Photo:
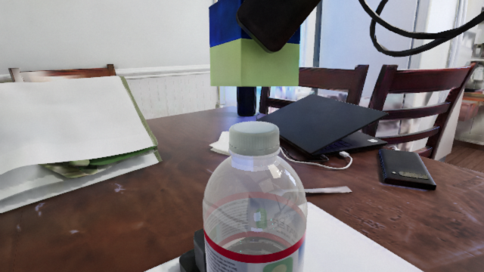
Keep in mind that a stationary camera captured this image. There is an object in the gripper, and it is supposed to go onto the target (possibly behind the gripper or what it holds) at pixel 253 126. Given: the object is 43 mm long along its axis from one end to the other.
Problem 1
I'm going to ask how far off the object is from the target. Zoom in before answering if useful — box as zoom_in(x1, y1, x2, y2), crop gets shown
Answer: zoom_in(170, 30, 320, 180)
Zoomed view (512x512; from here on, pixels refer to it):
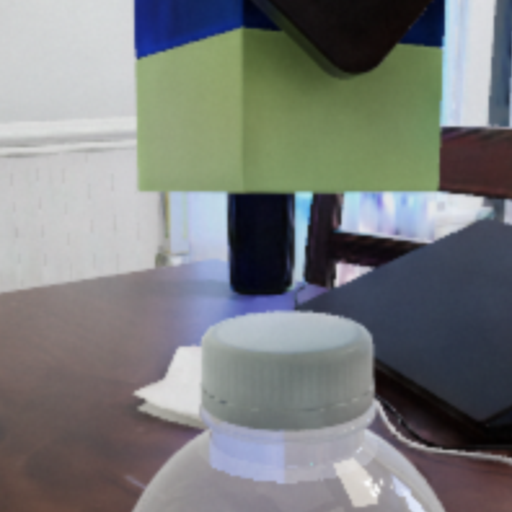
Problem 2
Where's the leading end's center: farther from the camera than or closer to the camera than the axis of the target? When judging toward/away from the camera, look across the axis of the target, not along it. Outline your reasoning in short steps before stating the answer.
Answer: Leading end at (281, 192), target at (286, 330)
Gap along the axis ≈ 23.2 mm
Pushed straight on, it lands at (282, 344)
Its miss has a component of 13.9 px closer to the camera
Scale that way ≈ 1.8 px/mm
Offset = 13.9 / 1.8 = 7.7 mm
=> Closer
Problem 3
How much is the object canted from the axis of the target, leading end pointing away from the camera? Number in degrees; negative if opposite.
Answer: -7
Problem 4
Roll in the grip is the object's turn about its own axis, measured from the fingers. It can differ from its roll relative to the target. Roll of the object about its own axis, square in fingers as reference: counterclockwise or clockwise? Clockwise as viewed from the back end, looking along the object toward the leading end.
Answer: Counterclockwise
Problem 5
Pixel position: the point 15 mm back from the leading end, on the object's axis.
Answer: (282, 84)
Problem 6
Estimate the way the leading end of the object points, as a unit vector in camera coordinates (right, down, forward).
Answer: [0.00, 0.98, 0.19]
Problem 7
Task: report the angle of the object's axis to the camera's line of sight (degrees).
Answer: 90
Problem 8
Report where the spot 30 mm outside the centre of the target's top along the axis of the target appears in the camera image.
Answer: (285, 139)
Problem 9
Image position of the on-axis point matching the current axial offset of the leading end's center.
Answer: (285, 185)
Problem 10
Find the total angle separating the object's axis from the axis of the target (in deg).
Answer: 7
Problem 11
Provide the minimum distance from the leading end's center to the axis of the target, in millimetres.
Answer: 7.7
